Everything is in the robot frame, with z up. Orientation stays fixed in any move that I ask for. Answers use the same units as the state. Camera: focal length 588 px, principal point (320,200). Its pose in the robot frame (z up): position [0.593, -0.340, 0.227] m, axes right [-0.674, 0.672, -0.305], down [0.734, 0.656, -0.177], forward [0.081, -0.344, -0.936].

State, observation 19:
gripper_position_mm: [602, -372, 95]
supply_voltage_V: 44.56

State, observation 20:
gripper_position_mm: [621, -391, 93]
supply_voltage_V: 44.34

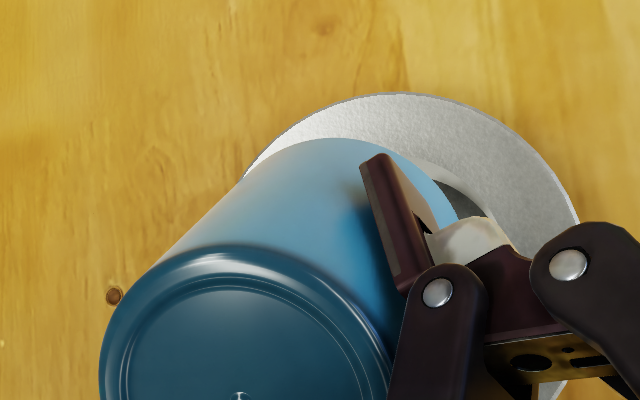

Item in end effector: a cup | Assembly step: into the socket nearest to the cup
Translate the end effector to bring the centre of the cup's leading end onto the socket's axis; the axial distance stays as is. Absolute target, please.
[615, -382, 93]
